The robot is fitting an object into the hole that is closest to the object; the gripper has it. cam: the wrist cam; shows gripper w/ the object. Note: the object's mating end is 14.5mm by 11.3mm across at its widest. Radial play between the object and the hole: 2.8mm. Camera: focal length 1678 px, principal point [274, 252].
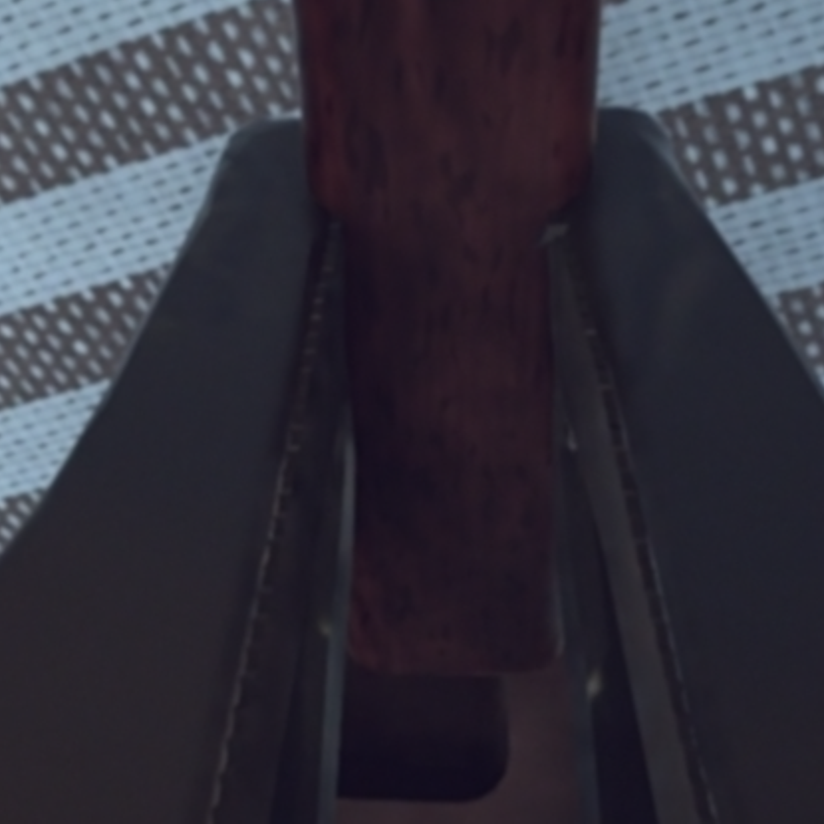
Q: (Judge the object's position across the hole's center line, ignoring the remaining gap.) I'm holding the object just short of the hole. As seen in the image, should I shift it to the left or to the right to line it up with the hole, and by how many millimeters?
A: To the left, 6.1 mm

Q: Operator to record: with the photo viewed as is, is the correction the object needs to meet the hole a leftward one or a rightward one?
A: Leftward

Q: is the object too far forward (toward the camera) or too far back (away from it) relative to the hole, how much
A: too far forward, 0.8 mm

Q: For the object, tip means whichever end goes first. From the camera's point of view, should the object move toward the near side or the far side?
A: Toward the far side.

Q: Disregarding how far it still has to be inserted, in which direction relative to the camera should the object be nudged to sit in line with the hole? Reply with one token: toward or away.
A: away

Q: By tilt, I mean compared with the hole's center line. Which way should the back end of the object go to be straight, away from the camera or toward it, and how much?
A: Away from the camera, 10 degrees.

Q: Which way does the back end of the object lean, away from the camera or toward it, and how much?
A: Toward the camera, 10 degrees.
